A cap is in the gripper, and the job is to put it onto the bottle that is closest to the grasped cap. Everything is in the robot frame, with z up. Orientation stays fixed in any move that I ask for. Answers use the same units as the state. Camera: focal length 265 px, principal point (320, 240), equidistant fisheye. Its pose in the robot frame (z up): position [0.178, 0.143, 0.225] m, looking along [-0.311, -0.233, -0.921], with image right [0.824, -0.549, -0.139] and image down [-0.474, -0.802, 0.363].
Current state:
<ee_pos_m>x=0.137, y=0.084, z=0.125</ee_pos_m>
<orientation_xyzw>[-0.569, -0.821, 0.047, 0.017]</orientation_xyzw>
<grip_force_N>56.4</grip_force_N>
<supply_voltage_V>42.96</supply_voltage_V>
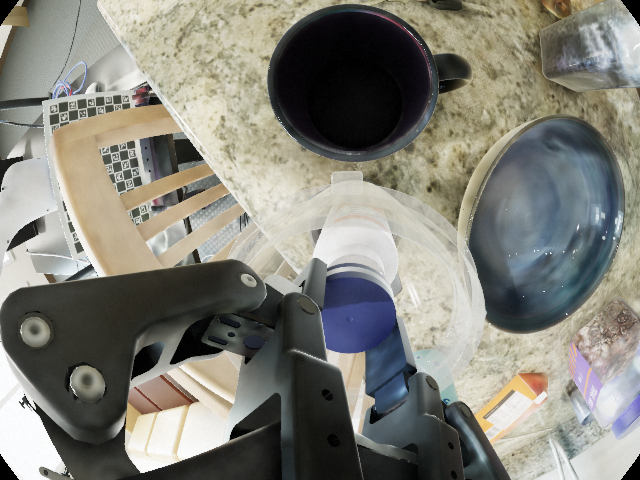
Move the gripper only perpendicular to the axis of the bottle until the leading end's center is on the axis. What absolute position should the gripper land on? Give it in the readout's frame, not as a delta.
x=0.139, y=0.084, z=0.125
